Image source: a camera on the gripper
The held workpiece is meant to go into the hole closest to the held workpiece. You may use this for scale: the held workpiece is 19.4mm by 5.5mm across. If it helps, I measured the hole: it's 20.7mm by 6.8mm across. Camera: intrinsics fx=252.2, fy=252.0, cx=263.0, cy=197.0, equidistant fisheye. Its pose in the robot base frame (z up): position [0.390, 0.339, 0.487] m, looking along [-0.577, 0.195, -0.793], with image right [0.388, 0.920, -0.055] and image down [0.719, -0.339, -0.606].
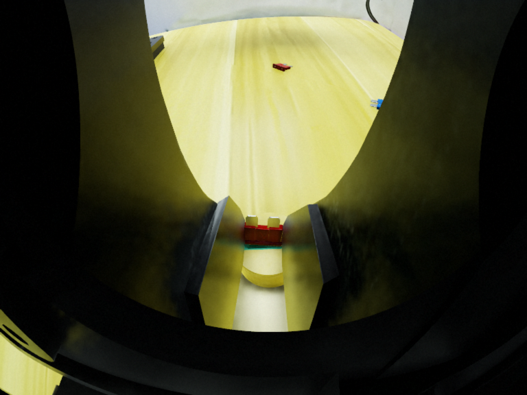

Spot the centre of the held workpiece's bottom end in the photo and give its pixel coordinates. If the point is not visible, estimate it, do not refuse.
(261, 240)
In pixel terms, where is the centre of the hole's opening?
(268, 241)
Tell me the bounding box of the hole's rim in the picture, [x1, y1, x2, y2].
[246, 234, 290, 248]
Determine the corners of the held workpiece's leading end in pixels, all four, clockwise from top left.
(241, 234), (282, 237), (281, 246), (240, 244)
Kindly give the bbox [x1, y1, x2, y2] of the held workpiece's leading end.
[240, 234, 282, 246]
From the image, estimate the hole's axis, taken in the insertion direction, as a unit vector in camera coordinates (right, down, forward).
[0.06, 0.61, 0.79]
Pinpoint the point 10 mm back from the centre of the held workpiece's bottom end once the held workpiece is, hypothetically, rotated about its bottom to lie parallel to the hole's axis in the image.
(260, 230)
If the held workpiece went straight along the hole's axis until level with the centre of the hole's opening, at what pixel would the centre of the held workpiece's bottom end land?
(261, 242)
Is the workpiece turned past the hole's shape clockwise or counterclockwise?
clockwise
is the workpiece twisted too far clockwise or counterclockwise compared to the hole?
clockwise
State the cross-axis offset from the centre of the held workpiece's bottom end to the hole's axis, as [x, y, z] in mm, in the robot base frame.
[1.0, 3.1, 0.0]
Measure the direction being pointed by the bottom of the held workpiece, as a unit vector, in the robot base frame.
[0.01, -0.11, -0.99]
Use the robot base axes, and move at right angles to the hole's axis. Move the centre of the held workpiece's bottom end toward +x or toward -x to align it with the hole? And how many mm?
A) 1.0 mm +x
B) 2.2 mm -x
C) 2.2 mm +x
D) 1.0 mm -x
A
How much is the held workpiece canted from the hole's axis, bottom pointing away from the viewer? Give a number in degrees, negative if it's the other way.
-2
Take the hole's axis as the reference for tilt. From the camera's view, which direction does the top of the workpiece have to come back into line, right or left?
Left
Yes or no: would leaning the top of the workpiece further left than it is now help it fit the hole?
yes
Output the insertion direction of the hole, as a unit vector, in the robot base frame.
[0.00, 0.00, -1.00]
